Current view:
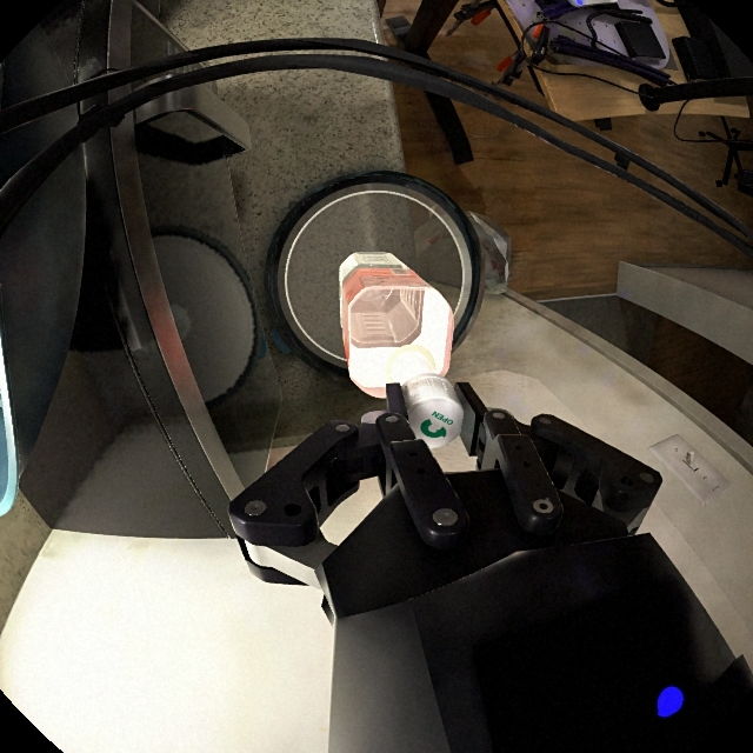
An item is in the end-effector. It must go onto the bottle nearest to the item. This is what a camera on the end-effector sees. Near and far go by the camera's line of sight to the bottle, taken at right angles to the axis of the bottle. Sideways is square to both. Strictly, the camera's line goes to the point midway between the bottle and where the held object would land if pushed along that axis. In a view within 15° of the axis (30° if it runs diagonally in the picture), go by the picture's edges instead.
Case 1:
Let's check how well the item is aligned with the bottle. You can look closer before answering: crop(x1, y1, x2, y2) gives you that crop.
crop(340, 330, 460, 450)
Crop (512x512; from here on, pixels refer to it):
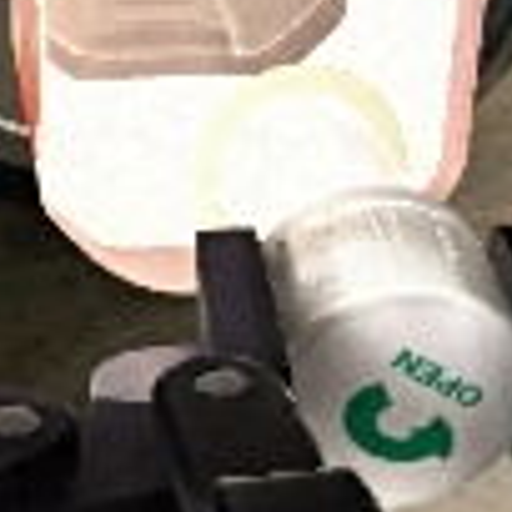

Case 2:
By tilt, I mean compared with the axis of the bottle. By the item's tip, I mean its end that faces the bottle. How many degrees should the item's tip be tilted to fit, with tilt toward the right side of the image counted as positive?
-4.3°

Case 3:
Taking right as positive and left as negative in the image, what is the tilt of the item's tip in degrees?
4.3°

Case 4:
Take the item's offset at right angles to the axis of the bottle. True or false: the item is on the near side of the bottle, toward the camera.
True

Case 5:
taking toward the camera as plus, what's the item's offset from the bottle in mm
+3.1 mm

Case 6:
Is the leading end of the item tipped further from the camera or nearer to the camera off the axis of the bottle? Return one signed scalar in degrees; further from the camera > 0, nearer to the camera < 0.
+2.3

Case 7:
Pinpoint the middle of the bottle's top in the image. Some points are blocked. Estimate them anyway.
x=335, y=238

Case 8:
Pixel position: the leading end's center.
x=363, y=297

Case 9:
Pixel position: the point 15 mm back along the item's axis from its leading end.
x=382, y=365

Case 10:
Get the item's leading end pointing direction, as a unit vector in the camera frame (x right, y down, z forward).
[-0.03, -0.45, 0.89]

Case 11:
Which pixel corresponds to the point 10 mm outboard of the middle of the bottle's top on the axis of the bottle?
x=352, y=275

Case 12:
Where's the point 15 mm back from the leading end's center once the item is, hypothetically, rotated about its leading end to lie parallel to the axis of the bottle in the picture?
x=393, y=365

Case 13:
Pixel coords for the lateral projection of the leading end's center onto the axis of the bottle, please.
x=371, y=316

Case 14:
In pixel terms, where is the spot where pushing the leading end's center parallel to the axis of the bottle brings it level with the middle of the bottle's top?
x=327, y=220

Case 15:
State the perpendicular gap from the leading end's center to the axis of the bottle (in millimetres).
3.1
